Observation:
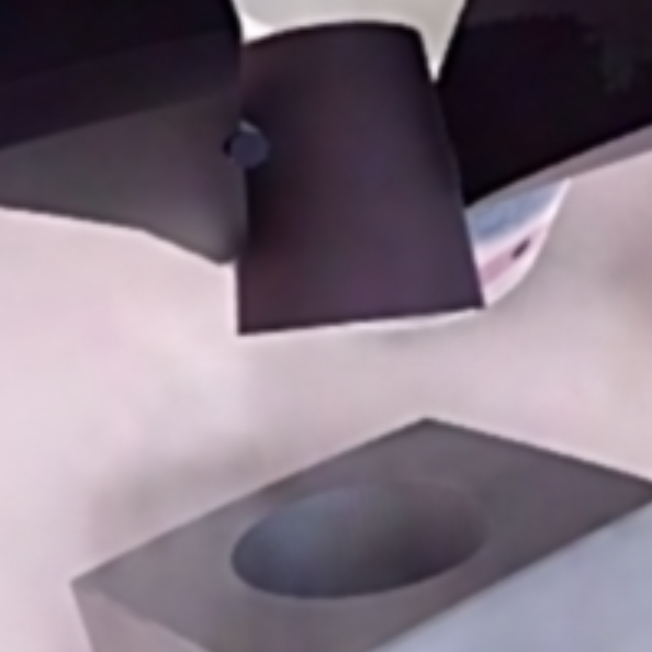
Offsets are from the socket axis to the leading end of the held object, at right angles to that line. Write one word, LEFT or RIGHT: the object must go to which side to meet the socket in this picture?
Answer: LEFT

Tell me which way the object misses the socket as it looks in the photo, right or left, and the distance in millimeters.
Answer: Right, 4.4 millimeters

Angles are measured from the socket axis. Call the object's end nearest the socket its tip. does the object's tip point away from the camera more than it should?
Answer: no

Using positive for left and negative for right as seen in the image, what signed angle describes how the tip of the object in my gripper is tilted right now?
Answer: 2.5°

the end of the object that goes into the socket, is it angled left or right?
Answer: left

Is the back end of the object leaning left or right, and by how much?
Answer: Right, 2.5°
